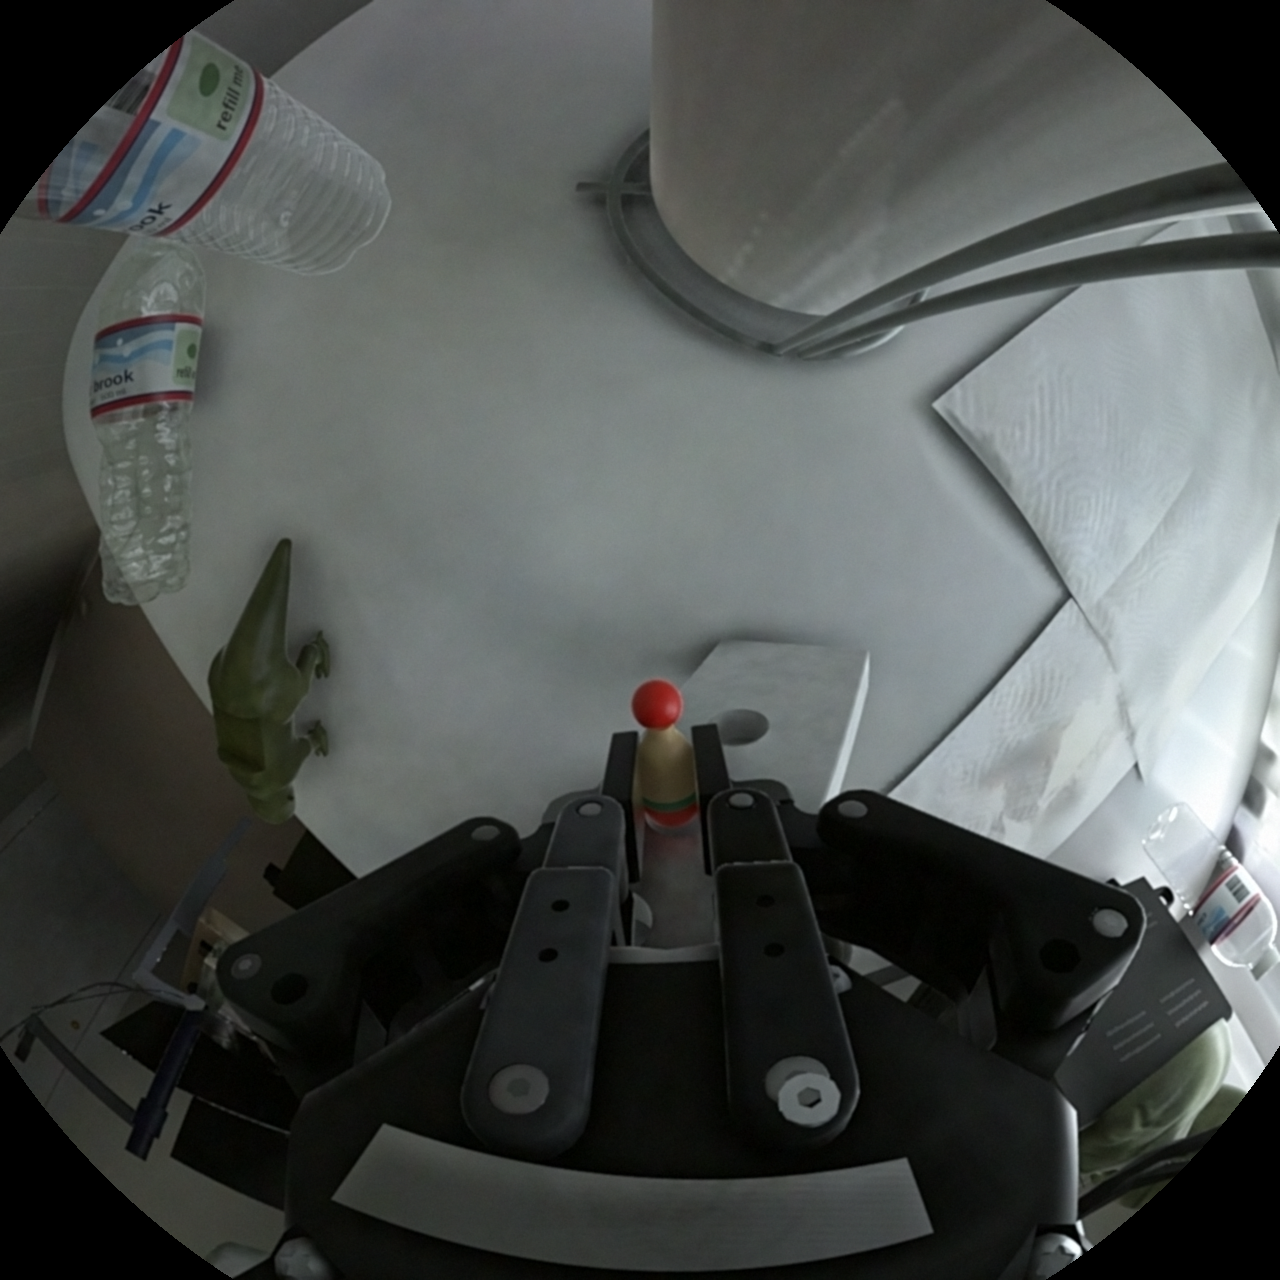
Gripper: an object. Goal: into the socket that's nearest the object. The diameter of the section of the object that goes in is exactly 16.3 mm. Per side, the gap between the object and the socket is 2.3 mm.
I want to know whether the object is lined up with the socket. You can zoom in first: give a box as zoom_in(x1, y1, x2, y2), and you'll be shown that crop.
zoom_in(480, 660, 770, 950)
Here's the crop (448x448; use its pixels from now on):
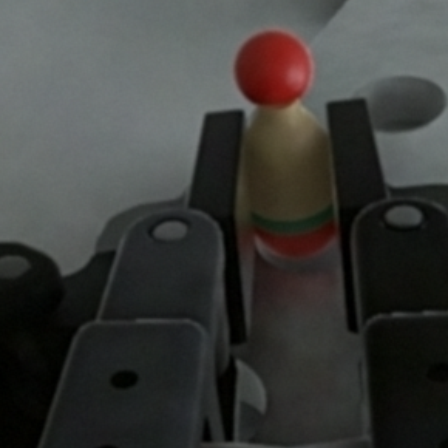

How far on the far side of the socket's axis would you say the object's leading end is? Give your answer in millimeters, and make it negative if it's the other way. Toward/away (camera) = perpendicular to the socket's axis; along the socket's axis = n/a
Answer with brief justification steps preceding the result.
Leading end at [299, 235], socket at [315, 230]
Gap along the axis ≈ 0.8 mm
Pushed straight in, it lands at [300, 238]
Its miss has a component of 6.2 px towards the camera
Scale that way ≈ 3.87 px/mm
Offset = 6.2 / 3.87 = 1.6 mm
Final answer: -1.6

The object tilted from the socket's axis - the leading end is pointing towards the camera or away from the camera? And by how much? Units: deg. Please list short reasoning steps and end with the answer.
Leading end at [299, 235]
30 mm back along its center line: [276, 92]
If it were straight, that would be at [274, 90]
The difference has a component of 2.1 px towards the camera
At about 3.53 px/mm, that's 2.1 / 3.53 = 0.6 mm
Its tail end leans asin(0.6 / 30) = 1° that way, so its leading end points away from the camera
Final answer: Away, 1°

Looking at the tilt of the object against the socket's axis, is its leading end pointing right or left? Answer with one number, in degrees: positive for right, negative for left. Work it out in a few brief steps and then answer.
Leading end at [299, 235]
30 mm back along its center line: [276, 92]
If it were straight, that would be at [274, 90]
The difference has a component of 1.7 px right
At about 6.68 px/mm, that's 1.7 / 6.68 = 0.3 mm
Its tail end leans asin(0.3 / 30) = 1° that way, so its leading end points left
Final answer: -1

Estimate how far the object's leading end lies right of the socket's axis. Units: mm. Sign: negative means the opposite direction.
-2.9

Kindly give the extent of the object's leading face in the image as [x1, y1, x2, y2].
[261, 210, 337, 262]

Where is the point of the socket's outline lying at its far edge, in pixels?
[308, 192]

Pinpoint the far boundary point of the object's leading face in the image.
[295, 210]

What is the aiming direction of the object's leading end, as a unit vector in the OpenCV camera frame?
[0.15, 0.90, 0.41]
